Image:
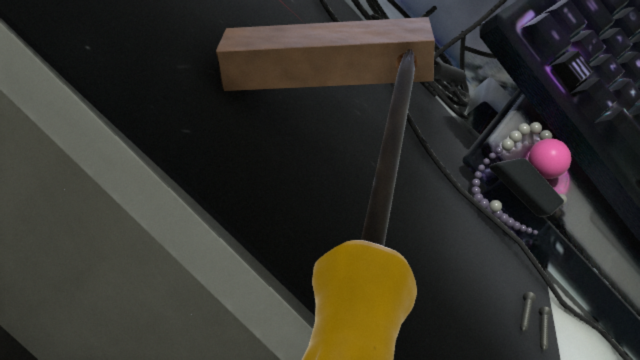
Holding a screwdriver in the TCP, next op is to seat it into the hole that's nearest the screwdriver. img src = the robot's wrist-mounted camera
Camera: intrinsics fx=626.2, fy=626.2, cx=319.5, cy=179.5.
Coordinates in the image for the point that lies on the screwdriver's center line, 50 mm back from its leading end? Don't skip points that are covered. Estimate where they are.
(395, 126)
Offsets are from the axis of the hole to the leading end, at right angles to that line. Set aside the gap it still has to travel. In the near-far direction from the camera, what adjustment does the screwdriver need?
Move it farther from the camera.
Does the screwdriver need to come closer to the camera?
No.
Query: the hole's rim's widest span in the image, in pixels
22 px
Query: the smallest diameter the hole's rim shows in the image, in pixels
20 px
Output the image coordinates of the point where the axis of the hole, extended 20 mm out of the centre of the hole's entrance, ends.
(410, 85)
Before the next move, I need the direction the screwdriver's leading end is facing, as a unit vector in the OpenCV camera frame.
[0.20, -0.64, 0.74]
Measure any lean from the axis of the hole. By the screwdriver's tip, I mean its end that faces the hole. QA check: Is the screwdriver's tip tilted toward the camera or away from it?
The tip is tilted 4° toward the camera.
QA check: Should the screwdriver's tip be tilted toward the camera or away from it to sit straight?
The tip should be tilted 4° away from the camera.
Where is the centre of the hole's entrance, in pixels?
(406, 62)
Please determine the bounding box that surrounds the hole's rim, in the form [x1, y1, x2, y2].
[395, 52, 417, 72]
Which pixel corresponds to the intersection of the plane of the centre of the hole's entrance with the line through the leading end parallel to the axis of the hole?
(410, 49)
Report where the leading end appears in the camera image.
(410, 50)
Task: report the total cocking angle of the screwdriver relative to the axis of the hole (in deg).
11 deg
